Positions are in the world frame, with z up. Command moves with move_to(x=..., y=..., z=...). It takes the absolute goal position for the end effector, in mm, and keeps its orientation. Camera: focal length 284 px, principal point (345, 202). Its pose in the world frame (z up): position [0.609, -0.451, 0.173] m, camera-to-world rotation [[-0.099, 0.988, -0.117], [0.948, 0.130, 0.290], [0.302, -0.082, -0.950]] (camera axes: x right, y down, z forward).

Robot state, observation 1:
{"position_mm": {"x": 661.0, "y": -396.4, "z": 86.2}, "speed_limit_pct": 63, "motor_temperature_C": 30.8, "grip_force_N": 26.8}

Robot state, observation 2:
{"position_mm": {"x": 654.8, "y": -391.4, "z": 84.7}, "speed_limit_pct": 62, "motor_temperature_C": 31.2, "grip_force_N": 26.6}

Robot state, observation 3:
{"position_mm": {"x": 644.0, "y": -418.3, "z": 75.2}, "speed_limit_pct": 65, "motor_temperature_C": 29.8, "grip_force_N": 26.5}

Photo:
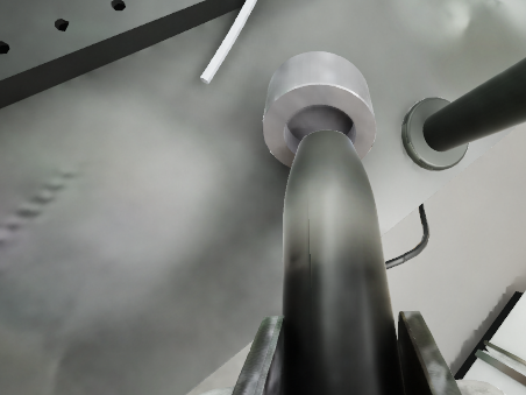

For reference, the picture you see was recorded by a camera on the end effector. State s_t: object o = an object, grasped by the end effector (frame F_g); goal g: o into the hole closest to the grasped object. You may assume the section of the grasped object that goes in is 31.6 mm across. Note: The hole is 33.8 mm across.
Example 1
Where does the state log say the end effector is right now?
{"x": 644.0, "y": -418.3, "z": 75.2}
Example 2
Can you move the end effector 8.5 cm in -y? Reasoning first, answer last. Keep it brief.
Now at {"x": 644.0, "y": -418.3, "z": 75.2}
Move by {"x": 0.0, "y": -85.0, "z": 0.0}
x: 644.0 + 0.0 = 644.0
y: -418.3 - 85.0 = -503.3
z: 75.2 + 0.0 = 75.2
Final answer: move_to(x=644.0, y=-503.3, z=75.2)
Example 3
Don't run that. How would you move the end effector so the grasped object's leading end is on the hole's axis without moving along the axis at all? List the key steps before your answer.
Now at {"x": 644.0, "y": -418.3, "z": 75.2}
Move by {"x": -1.4, "y": -3.0, "z": 2.2}
x: 644.0 - 1.4 = 642.6
y: -418.3 - 3.0 = -421.3
z: 75.2 + 2.2 = 77.4
Final answer: move_to(x=642.6, y=-421.3, z=77.4)
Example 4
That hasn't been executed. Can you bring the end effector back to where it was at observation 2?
move_to(x=654.8, y=-391.4, z=84.7)
